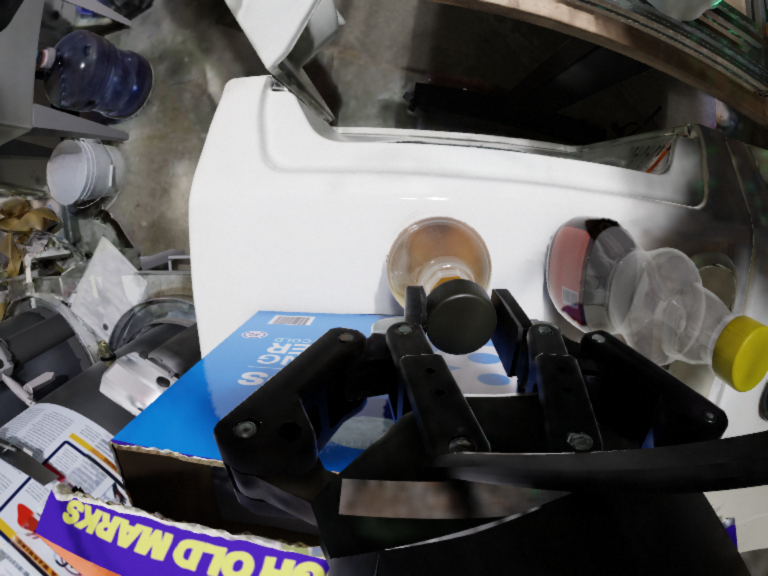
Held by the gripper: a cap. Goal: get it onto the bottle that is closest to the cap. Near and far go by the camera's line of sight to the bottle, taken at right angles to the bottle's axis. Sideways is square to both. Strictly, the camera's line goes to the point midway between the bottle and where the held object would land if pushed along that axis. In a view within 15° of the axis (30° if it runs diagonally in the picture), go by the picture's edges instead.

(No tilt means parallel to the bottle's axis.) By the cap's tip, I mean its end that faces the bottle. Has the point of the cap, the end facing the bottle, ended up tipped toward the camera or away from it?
Toward the camera
